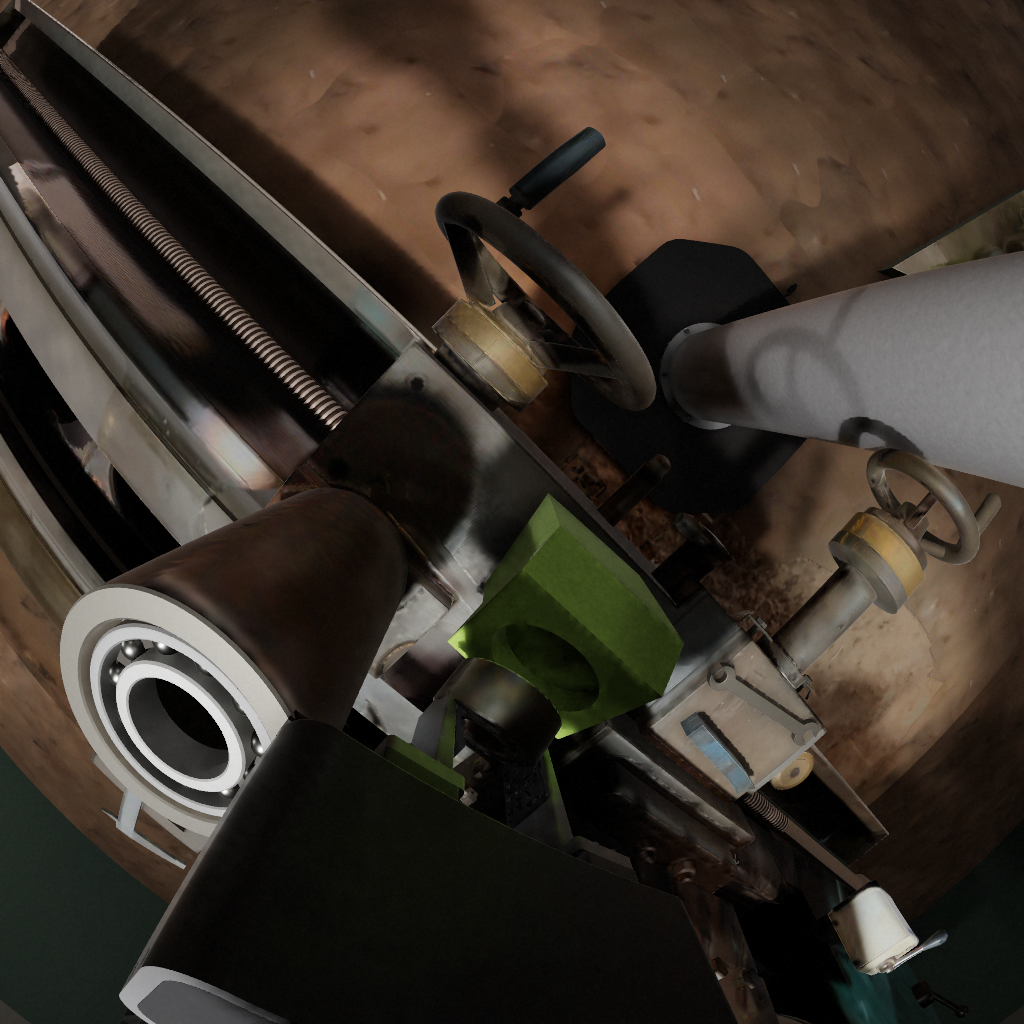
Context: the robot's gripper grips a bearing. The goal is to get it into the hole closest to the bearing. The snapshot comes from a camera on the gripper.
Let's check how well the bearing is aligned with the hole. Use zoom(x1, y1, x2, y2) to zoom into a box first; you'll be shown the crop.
zoom(420, 540, 640, 760)
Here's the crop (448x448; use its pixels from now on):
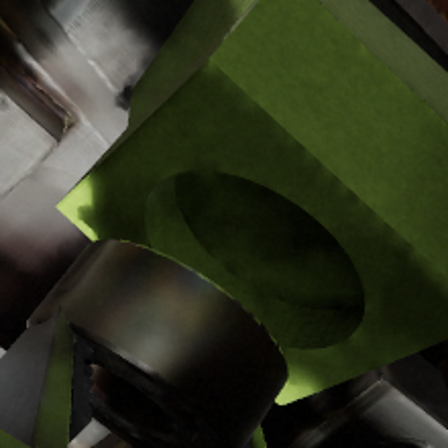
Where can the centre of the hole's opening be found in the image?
(250, 265)
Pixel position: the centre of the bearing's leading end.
(185, 316)
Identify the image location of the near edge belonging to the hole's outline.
(295, 203)
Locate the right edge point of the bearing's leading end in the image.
(285, 382)
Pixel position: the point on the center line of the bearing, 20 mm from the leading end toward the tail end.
(130, 391)
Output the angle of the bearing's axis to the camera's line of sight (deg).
70 deg
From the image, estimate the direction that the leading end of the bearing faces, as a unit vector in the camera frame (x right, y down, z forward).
[0.54, -0.60, 0.59]
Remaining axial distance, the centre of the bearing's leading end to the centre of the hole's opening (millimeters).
22.2 mm
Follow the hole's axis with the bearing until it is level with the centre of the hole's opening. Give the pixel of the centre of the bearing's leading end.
(236, 245)
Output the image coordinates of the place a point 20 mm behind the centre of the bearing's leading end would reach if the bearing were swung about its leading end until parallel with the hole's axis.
(133, 386)
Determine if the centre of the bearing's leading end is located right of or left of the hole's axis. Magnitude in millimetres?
Left, 5.1 mm
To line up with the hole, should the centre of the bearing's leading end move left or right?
Right
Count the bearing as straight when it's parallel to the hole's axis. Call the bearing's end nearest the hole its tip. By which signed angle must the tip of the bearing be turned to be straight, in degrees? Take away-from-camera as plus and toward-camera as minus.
+10°
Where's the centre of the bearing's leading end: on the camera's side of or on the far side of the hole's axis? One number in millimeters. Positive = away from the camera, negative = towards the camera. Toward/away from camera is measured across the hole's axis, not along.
-3.6
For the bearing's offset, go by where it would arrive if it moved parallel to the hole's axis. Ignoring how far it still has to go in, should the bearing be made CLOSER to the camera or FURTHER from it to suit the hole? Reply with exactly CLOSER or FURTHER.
FURTHER
